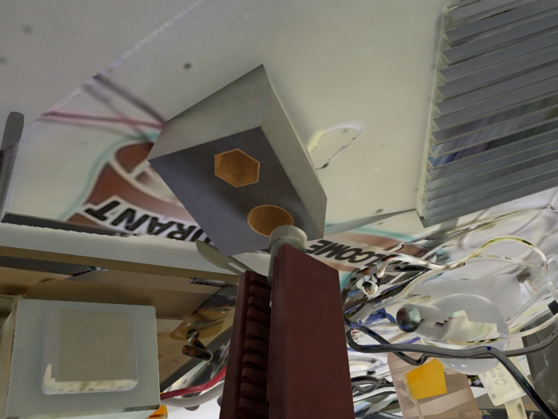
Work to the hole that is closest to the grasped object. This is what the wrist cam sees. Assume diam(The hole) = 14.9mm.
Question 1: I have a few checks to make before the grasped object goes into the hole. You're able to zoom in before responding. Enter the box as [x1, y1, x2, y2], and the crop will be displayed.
[220, 150, 350, 280]
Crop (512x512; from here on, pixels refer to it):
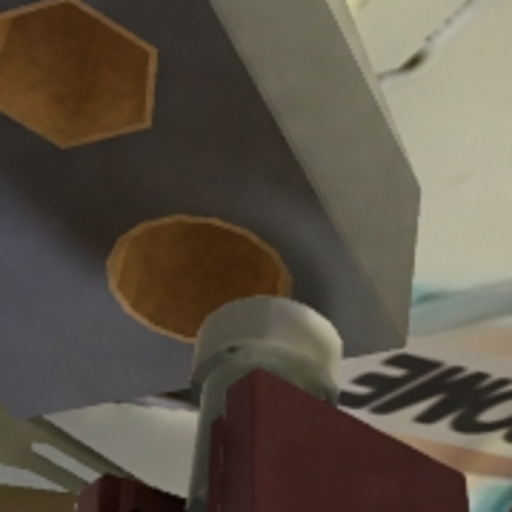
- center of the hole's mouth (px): [199, 282]
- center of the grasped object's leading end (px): [270, 337]
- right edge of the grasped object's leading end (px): [342, 348]
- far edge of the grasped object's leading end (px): [260, 383]
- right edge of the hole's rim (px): [285, 298]
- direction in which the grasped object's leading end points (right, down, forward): [0.10, -0.71, 0.70]
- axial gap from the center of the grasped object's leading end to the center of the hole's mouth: 2.9 mm
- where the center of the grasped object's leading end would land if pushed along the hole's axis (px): [274, 312]
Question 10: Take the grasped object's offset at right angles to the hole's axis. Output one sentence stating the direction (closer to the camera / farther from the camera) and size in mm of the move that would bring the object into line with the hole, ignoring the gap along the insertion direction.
Move it 2.1 mm closer to the camera.
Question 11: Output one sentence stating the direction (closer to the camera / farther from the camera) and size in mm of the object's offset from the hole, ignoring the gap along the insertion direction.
The object is 2.1 mm farther from the camera.
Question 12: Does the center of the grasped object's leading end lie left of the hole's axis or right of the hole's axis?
right
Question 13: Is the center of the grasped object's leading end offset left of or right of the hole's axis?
right
